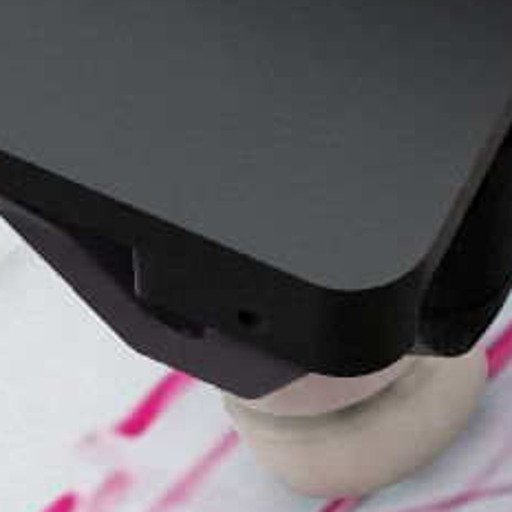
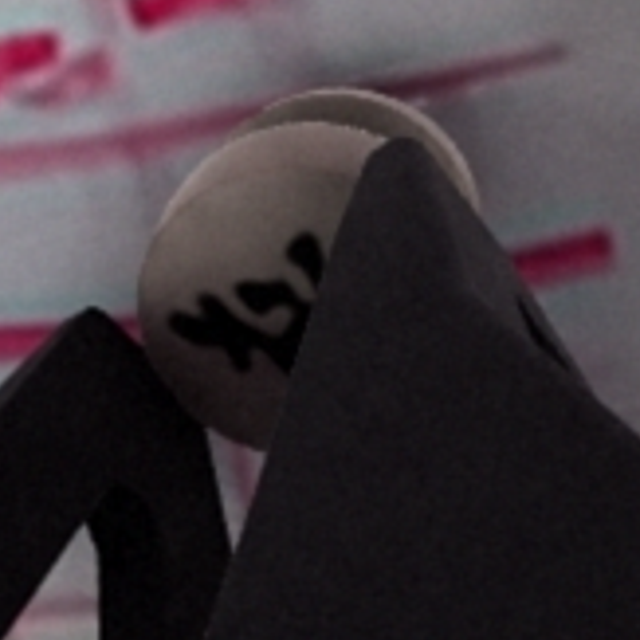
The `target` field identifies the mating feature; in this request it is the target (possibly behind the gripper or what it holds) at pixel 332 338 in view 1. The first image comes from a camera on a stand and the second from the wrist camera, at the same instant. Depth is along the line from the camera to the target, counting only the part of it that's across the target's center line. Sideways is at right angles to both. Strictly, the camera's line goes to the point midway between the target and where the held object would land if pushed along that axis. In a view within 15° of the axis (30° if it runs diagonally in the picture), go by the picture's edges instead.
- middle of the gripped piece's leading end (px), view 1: (313, 308)
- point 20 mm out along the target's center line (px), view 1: (249, 202)
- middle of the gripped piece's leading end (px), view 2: (315, 265)
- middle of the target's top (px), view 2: (328, 241)
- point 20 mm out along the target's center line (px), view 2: (285, 285)
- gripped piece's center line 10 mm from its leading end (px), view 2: (301, 324)
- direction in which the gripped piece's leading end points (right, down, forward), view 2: [0.18, -0.27, 0.95]
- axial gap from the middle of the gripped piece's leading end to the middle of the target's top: 6 mm
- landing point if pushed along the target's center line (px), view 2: (326, 254)
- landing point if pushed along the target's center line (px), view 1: (335, 344)

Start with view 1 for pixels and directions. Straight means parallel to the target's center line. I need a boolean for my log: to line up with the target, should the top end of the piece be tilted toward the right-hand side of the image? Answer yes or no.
no

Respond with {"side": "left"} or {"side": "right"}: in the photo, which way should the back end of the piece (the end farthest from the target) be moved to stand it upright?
{"side": "left"}

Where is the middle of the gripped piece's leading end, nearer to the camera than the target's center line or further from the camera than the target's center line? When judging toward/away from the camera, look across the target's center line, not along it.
nearer

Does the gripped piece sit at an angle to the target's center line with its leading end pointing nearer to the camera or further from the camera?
further

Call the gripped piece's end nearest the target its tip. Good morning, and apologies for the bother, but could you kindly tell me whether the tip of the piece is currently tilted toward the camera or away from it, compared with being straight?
Away

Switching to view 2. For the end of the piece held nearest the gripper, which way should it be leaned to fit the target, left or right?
left

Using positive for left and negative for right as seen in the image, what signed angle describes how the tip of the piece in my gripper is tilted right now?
3°
